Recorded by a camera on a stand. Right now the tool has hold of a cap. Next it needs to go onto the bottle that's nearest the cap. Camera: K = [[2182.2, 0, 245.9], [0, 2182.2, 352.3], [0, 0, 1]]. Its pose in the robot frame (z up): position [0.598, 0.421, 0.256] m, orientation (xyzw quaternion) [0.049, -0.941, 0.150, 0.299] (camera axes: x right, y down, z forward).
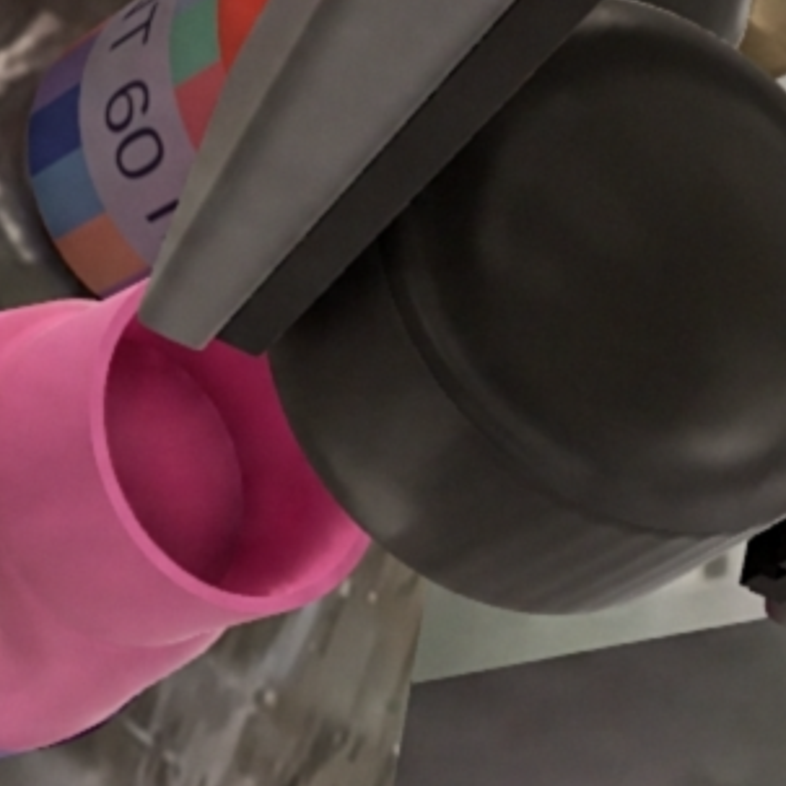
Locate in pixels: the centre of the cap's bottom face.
(513, 352)
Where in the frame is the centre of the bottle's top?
(245, 432)
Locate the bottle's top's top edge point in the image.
(179, 261)
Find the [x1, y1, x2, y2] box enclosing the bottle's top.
[89, 260, 387, 612]
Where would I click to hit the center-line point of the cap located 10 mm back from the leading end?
(589, 292)
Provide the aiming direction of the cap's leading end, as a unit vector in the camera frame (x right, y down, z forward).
[-0.36, 0.37, 0.86]
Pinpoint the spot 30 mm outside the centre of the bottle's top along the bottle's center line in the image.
(505, 330)
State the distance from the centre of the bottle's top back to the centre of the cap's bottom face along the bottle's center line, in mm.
31.6
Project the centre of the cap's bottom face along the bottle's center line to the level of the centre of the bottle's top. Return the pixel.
(235, 457)
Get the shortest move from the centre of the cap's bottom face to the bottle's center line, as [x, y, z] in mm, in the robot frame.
[-0.8, -2.1, 0.0]
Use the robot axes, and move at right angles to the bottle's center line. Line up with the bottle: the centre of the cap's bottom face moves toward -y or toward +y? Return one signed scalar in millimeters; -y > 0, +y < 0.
2.1
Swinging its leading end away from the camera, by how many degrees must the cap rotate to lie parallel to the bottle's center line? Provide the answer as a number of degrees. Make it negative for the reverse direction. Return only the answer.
-10
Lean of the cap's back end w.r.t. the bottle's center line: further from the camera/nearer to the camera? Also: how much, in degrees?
10° nearer
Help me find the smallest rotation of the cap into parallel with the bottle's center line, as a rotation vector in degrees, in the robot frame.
[-5, -14, 0]
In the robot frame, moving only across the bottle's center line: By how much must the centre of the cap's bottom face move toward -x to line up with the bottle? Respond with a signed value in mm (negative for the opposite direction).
0.8
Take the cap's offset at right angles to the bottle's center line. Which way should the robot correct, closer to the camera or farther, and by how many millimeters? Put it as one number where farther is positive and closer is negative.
+1.7 mm
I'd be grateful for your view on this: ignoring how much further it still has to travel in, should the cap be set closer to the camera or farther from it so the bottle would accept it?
farther
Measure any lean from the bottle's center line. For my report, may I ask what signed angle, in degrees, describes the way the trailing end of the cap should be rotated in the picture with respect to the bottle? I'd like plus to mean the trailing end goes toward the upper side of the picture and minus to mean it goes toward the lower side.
-11°
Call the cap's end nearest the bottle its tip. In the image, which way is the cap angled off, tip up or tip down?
Tip down
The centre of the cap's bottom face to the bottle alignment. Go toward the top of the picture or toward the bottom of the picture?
Up
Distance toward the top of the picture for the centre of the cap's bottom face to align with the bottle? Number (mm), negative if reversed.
1.5
